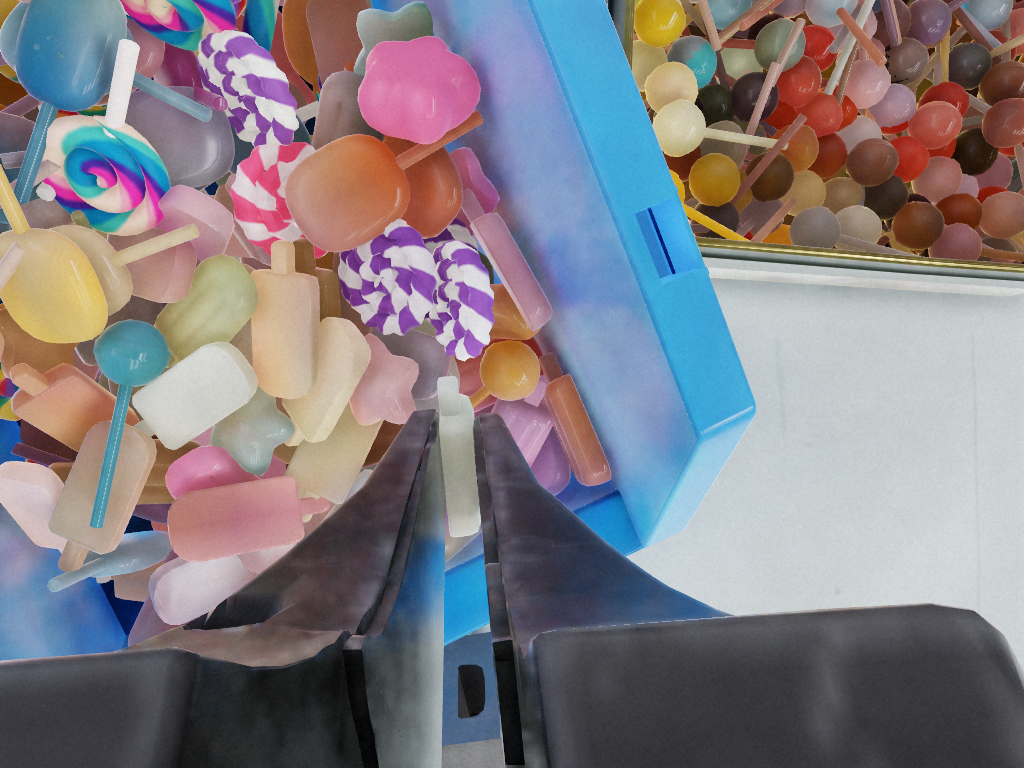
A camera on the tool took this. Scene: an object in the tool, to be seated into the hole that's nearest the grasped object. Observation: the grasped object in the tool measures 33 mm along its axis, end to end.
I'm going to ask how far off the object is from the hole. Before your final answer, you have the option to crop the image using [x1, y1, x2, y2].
[250, 238, 780, 768]
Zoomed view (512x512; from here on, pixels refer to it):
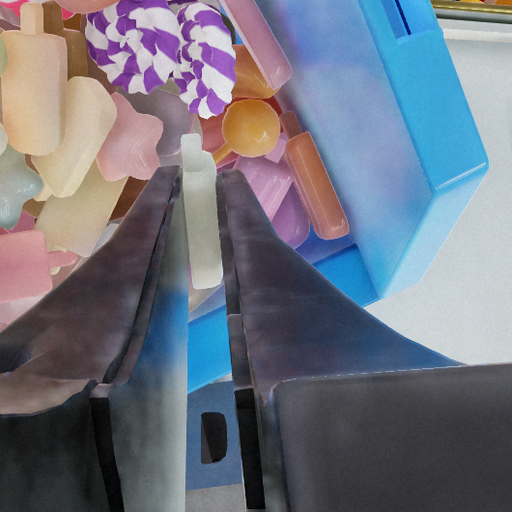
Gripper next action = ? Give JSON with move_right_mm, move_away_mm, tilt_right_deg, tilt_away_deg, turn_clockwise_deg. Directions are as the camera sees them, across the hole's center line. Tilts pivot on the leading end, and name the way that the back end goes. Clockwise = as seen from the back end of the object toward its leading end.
{"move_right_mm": -6.4, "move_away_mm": 8.6, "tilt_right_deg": -5, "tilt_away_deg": -1, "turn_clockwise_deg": 0}
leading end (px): (208, 275)
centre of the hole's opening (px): (214, 436)
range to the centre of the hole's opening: 20.7 cm
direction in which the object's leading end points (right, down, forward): [0.04, 0.86, 0.51]
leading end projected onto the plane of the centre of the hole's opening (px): (245, 458)
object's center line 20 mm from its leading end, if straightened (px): (192, 195)
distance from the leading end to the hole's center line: 11 mm
